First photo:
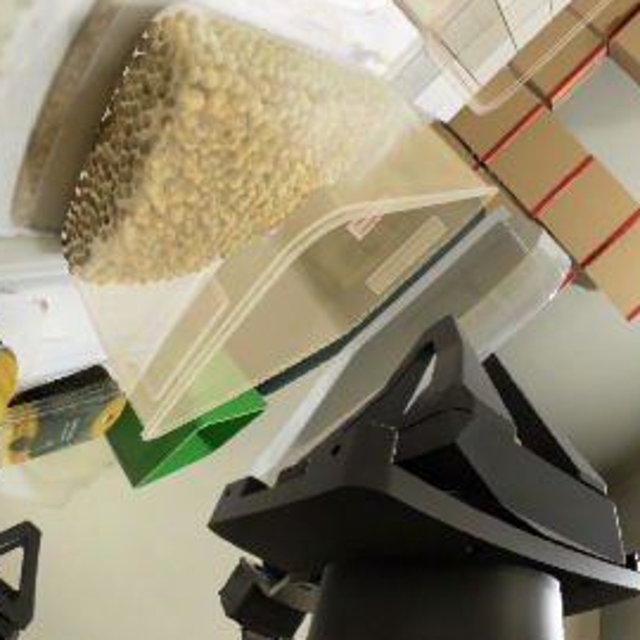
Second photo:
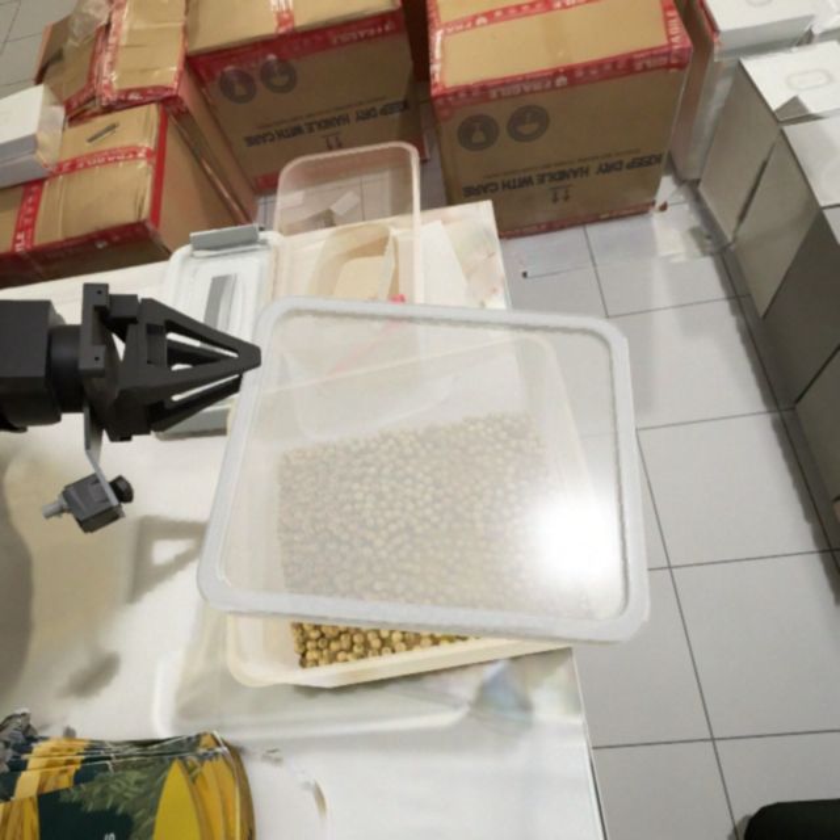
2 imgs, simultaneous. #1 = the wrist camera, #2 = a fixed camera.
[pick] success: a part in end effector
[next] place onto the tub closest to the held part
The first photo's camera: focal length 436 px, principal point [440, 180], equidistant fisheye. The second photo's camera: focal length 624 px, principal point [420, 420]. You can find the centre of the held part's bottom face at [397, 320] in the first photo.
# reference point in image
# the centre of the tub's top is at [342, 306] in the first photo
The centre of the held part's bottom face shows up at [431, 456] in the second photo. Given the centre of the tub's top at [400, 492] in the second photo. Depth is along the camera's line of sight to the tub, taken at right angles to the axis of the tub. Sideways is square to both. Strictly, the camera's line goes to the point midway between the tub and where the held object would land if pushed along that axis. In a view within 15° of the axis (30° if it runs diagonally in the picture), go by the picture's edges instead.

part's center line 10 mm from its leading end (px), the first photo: [407, 330]
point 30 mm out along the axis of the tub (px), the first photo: [370, 342]
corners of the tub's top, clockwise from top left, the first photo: [323, 213], [504, 187], [348, 332], [136, 447]
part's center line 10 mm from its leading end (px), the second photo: [431, 450]
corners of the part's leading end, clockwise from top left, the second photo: [267, 307], [618, 331], [644, 651], [196, 614]
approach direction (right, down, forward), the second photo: [0.18, 0.44, 0.88]
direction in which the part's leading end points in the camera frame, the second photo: [-0.01, 0.45, 0.89]
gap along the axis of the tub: 28.7 mm
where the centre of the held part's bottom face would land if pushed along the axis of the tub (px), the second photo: [437, 472]
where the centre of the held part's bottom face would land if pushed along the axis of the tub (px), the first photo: [371, 288]

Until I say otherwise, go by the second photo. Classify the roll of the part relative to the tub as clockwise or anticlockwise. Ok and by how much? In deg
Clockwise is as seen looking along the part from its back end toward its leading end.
clockwise, 12.5 degrees

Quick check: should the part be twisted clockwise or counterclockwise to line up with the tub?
counterclockwise

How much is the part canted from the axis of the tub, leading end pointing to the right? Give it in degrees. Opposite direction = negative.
-9.9

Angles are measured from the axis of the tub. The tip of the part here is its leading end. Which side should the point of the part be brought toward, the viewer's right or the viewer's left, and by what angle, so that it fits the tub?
The viewer's right, 9.9°

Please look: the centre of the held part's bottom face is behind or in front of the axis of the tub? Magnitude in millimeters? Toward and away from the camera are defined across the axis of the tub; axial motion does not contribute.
behind, 0.9 mm
